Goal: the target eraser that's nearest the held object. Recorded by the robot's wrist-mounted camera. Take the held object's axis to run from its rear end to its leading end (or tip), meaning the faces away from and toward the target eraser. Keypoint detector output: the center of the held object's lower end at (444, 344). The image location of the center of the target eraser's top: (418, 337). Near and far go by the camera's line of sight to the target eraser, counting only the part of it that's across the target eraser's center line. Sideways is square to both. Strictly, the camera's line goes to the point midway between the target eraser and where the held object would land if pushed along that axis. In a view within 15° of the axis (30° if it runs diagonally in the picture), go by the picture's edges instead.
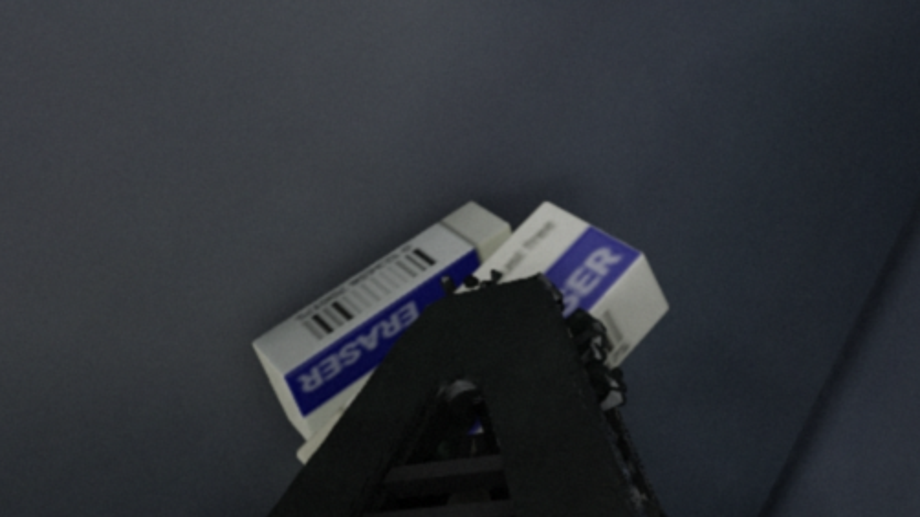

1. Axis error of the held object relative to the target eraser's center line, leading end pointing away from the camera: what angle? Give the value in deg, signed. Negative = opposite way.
-1
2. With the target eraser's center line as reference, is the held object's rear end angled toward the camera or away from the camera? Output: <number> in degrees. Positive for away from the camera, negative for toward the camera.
1
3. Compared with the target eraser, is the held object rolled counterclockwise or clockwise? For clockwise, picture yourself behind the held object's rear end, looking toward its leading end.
Counterclockwise
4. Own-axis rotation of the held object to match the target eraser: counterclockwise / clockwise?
Clockwise
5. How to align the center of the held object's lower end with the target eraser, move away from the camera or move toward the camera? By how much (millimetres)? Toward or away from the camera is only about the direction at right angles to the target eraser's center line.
Away, 20.8 mm
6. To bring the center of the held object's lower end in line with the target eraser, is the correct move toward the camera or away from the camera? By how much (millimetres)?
Away, 20.8 mm
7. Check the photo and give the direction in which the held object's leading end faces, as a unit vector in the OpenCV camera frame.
[-0.61, -0.30, 0.74]
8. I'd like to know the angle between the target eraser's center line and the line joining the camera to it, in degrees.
44°
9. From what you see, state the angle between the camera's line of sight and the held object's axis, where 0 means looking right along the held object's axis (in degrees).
47°
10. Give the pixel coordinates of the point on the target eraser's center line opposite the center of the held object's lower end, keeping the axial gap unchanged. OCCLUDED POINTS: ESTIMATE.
(520, 424)
